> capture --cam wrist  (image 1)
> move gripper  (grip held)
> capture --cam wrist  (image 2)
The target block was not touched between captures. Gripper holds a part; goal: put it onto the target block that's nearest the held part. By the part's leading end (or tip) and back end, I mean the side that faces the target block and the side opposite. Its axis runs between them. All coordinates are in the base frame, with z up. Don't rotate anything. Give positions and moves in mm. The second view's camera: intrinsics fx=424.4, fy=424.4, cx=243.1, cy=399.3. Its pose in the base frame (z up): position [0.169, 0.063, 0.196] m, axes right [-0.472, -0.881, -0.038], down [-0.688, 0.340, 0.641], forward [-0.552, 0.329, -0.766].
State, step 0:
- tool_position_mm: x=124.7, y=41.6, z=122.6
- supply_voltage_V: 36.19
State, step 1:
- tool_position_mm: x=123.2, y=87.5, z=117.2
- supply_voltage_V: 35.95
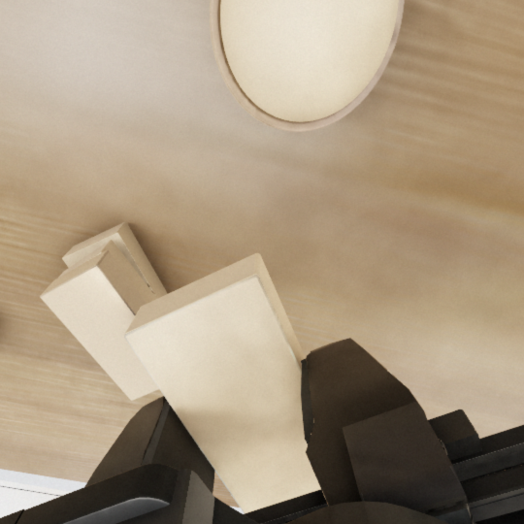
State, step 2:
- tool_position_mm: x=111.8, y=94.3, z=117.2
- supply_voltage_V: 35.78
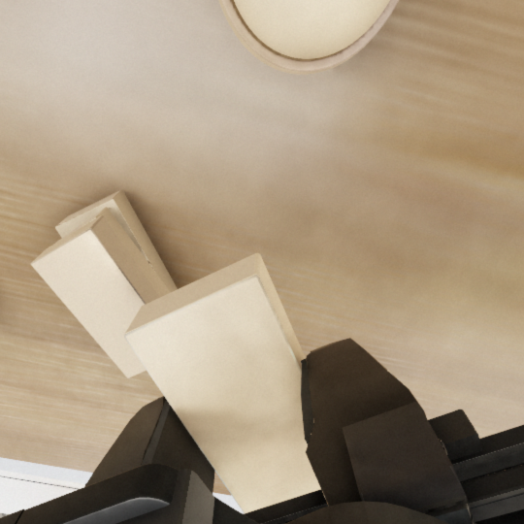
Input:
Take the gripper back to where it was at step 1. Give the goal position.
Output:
x=123.2, y=87.5, z=117.2
